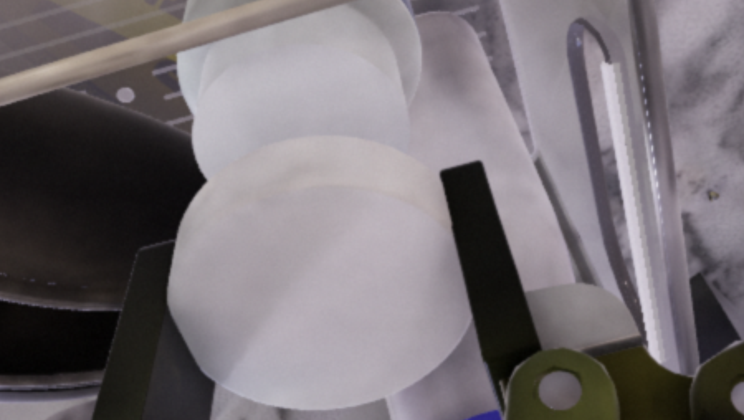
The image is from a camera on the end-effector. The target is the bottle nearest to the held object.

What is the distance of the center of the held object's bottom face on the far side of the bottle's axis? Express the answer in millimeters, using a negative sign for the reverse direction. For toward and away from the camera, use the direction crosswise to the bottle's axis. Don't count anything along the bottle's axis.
4
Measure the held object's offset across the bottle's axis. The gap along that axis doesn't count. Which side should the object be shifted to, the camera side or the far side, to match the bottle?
The camera side, 4 mm.
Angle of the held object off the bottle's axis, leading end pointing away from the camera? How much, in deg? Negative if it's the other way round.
0
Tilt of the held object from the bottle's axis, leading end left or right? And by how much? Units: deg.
0°
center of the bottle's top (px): (302, 139)
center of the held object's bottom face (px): (322, 253)
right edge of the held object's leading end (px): (465, 246)
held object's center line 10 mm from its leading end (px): (324, 301)
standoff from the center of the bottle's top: 25 mm
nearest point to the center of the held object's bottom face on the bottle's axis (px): (304, 233)
